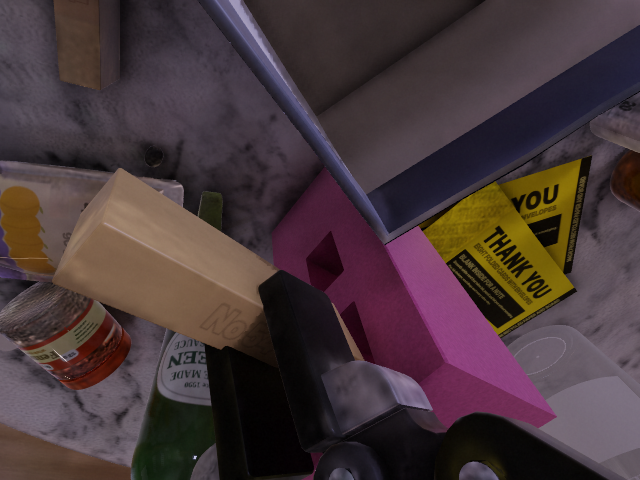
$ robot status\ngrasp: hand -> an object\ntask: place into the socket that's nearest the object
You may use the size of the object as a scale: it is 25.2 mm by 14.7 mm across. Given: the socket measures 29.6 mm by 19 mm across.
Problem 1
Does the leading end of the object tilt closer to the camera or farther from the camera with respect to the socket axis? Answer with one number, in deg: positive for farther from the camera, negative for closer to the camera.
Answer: 11.4

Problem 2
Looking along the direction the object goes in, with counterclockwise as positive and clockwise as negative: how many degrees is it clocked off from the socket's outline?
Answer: 7.9°

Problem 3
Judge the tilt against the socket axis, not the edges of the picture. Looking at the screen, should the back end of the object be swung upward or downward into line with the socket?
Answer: downward

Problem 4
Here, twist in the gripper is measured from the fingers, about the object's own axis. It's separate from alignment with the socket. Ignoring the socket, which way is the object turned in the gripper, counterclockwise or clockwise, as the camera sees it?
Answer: It's turned counterclockwise in the gripper.

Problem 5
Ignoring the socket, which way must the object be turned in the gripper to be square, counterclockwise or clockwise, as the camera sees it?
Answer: It must be turned clockwise in the gripper.

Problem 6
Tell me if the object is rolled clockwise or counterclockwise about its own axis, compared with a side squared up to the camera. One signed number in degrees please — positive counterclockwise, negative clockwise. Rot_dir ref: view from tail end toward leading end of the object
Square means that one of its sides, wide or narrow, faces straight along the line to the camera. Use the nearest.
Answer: -28.7

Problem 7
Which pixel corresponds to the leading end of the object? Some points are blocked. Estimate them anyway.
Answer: (332, 345)

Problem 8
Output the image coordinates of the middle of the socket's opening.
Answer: (345, 350)

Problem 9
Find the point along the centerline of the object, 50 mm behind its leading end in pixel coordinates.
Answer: (199, 275)

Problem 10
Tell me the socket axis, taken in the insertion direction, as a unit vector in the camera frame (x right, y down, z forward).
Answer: [0.77, 0.45, 0.44]

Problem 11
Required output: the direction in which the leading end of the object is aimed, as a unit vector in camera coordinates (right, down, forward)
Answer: [0.64, 0.50, 0.59]

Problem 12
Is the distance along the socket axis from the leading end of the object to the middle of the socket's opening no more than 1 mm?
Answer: No

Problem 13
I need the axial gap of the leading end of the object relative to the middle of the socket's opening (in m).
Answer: 0.0056 m

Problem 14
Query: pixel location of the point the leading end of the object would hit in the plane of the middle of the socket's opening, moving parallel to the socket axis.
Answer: (345, 350)
